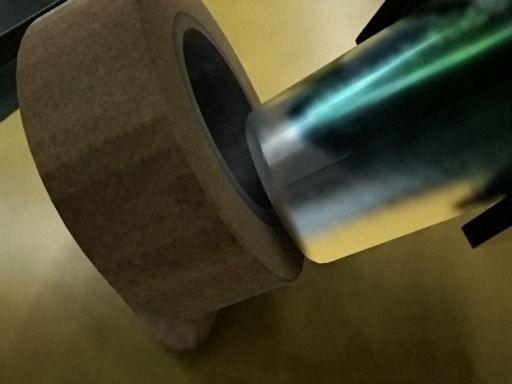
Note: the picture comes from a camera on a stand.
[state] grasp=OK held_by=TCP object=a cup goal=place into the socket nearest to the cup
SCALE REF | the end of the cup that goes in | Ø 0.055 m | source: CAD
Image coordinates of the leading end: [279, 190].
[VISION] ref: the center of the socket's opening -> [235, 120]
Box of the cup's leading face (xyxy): [241, 120, 314, 263]
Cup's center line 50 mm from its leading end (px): [433, 116]
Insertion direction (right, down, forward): [-0.89, 0.38, 0.26]
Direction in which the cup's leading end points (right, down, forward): [-0.88, 0.43, 0.21]
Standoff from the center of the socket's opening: 1.9 mm
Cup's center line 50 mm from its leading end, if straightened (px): [438, 124]
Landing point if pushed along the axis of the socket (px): [274, 193]
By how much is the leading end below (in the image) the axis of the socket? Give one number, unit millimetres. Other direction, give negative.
24.7
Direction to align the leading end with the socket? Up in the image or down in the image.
Up
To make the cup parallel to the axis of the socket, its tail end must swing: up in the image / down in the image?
Down
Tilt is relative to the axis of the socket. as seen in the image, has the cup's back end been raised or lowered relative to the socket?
it's been raised.
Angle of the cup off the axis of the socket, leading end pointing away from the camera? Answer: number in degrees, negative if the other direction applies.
-3.1
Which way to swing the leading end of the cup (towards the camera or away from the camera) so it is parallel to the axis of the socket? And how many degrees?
Away, 3.1°
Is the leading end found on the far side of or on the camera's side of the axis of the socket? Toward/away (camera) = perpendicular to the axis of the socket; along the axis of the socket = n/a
Far side
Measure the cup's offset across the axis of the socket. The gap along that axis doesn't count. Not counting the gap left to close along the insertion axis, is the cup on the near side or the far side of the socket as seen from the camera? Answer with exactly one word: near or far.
far
